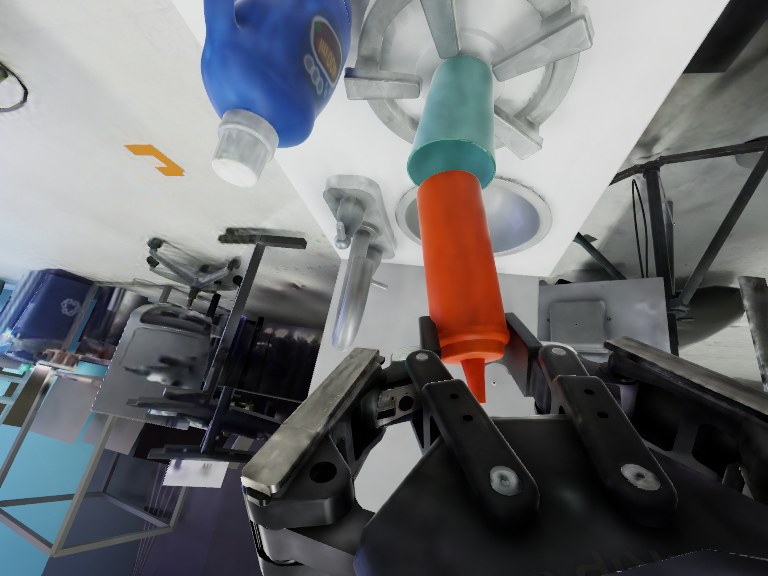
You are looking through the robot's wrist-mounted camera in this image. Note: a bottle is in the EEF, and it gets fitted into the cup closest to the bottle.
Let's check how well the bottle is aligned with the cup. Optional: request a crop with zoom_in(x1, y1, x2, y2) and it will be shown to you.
zoom_in(310, 60, 690, 440)
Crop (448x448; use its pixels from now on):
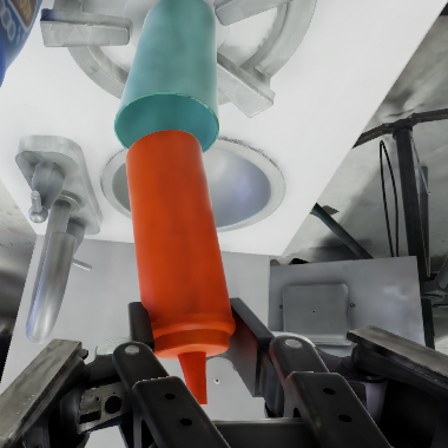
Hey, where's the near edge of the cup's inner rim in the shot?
(170, 94)
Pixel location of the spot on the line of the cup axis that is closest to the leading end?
(162, 150)
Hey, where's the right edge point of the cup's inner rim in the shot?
(215, 135)
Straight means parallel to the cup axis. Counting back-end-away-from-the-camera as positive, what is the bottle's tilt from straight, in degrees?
-3 degrees
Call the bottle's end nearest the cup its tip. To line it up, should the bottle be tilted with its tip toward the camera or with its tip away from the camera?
Tilt it 3° with its tip toward the camera.
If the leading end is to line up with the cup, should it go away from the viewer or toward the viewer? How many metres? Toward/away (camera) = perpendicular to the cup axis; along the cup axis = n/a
0.003 m toward
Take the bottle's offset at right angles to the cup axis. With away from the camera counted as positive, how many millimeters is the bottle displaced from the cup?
3 mm
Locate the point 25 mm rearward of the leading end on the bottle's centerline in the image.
(169, 200)
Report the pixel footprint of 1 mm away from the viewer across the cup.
1.4
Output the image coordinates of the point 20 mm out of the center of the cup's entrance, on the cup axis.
(160, 167)
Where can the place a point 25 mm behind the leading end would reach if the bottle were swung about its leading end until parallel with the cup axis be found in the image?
(156, 201)
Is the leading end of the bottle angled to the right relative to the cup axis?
No
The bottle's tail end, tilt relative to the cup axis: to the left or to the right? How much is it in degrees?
13 degrees right
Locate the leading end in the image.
(162, 154)
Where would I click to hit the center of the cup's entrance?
(165, 131)
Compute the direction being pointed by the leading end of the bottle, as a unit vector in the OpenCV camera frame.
[-0.04, -0.92, 0.40]
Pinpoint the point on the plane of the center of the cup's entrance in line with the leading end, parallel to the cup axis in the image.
(165, 135)
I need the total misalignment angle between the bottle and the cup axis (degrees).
13
